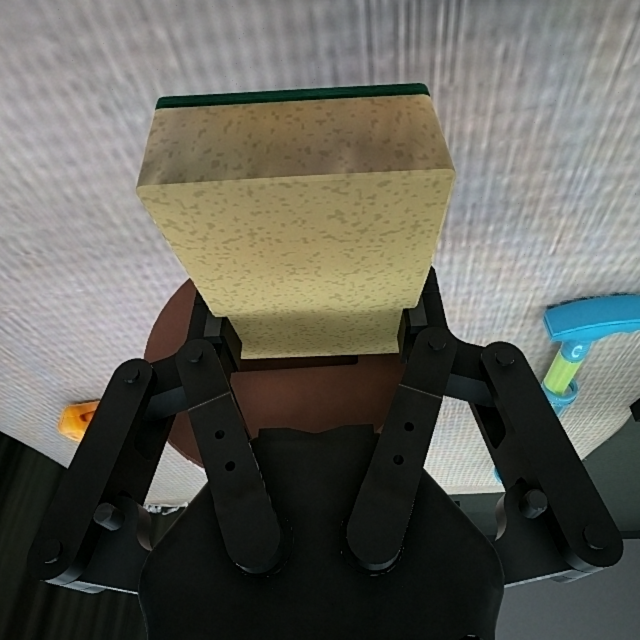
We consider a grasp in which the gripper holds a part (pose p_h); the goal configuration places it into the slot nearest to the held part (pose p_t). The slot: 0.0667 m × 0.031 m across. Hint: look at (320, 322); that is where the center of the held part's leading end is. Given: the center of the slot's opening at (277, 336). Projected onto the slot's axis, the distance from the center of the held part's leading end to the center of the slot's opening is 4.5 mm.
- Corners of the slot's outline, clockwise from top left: (206, 312), (356, 300), (359, 364), (195, 375)
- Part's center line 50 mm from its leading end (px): (309, 253)
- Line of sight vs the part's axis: 25.8°
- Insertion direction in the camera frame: [0.15, 0.56, 0.82]
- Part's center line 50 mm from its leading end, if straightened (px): (296, 235)
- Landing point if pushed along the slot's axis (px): (321, 328)
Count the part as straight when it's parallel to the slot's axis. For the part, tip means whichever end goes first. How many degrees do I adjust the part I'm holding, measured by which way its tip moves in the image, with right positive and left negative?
2.0°
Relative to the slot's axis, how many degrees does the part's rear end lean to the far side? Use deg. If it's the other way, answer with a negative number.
-9.4
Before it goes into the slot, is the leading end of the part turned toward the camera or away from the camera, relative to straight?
away
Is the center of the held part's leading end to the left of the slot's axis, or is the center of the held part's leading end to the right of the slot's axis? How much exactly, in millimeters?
Right, 18.4 mm
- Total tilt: 9.6°
